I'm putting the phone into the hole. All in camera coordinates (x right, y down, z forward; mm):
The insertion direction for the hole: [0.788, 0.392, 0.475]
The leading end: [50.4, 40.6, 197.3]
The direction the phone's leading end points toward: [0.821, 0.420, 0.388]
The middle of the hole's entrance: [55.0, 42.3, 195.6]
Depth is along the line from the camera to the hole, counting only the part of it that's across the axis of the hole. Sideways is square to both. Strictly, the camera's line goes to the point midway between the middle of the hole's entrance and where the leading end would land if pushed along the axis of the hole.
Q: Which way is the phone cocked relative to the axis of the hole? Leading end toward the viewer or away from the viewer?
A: toward
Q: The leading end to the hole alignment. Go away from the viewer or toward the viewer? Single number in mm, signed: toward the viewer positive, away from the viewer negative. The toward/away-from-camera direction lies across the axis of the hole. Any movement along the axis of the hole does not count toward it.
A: 3.8
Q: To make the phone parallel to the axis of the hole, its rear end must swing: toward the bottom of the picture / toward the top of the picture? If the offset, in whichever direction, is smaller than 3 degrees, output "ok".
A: ok
